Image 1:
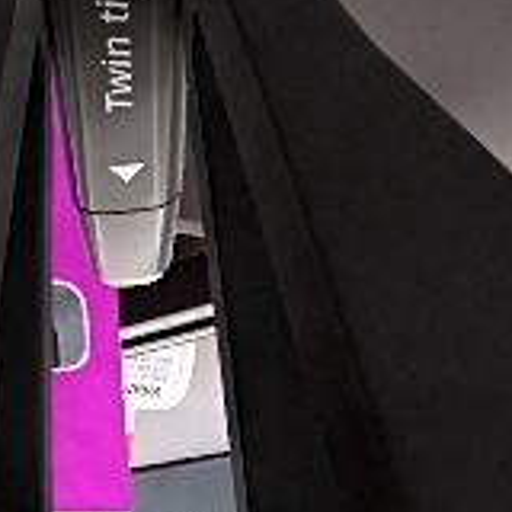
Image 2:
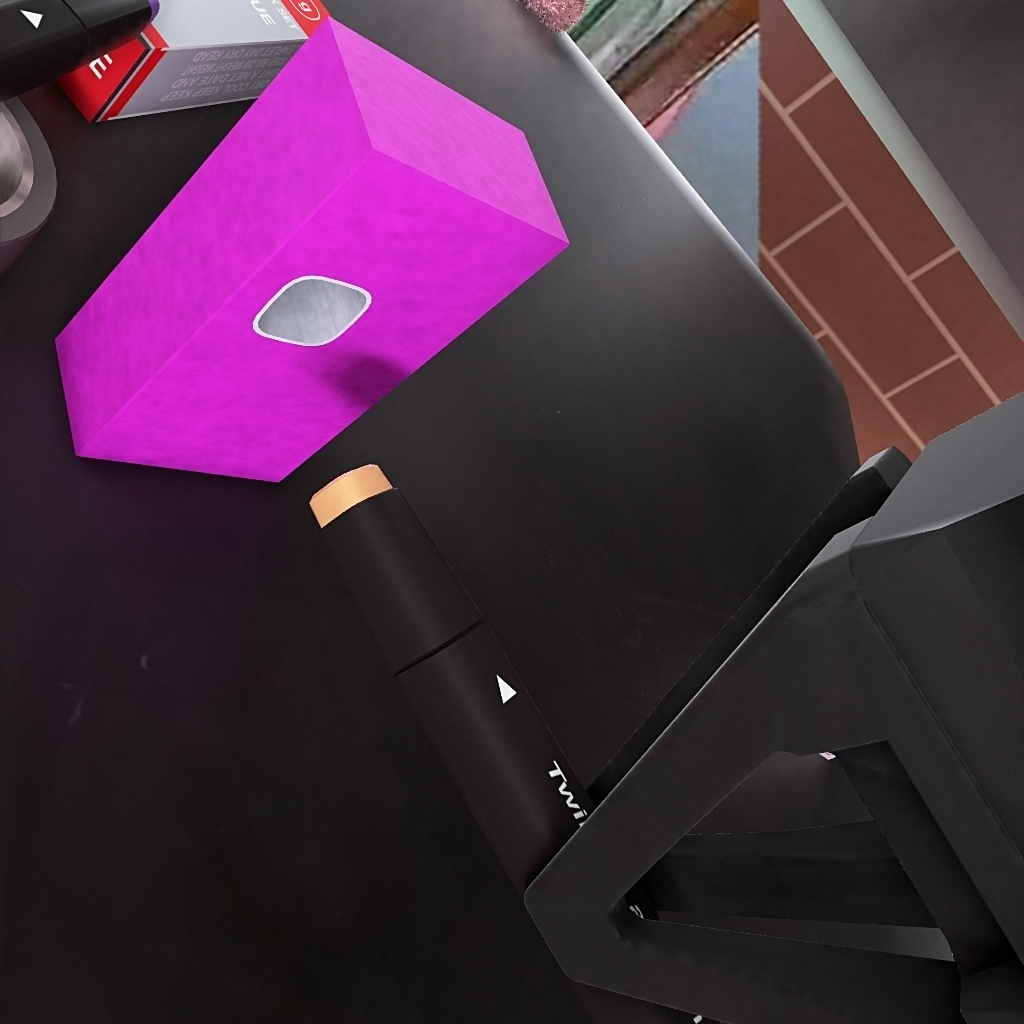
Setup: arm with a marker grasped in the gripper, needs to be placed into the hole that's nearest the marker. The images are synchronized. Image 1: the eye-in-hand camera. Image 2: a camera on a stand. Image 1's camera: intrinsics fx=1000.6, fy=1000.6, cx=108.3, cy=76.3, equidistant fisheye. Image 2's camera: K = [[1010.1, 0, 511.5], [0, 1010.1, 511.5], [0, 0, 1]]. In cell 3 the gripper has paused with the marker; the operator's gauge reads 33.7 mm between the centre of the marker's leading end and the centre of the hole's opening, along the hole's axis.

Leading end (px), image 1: (129, 255)
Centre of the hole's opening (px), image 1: (41, 324)
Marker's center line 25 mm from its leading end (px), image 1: (124, 179)
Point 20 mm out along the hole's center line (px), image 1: (74, 285)
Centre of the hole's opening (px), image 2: (312, 312)
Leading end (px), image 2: (341, 481)
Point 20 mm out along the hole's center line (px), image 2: (341, 411)
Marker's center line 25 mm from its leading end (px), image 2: (422, 618)
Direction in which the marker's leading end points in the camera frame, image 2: [-0.51, -0.86, 0.04]
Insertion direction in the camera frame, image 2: [-0.31, -0.88, 0.35]
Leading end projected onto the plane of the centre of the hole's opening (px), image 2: (292, 306)
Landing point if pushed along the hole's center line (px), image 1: (65, 326)
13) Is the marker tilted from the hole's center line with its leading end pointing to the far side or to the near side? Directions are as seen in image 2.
Near side
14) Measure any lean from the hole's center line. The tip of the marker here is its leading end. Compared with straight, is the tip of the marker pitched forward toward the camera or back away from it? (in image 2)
The tip is pitched forward toward the camera.
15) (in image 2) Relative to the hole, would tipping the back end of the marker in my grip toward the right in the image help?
No
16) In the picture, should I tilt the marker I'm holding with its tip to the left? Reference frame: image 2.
No
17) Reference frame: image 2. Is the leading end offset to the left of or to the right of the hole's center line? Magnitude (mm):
3.1 mm left
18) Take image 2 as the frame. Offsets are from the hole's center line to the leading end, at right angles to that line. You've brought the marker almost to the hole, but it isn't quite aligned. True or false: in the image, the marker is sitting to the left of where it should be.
True
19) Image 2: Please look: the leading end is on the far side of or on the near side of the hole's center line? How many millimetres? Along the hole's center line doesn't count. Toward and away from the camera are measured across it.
3.2 mm to the near side
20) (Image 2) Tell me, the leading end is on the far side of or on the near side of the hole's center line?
Near side
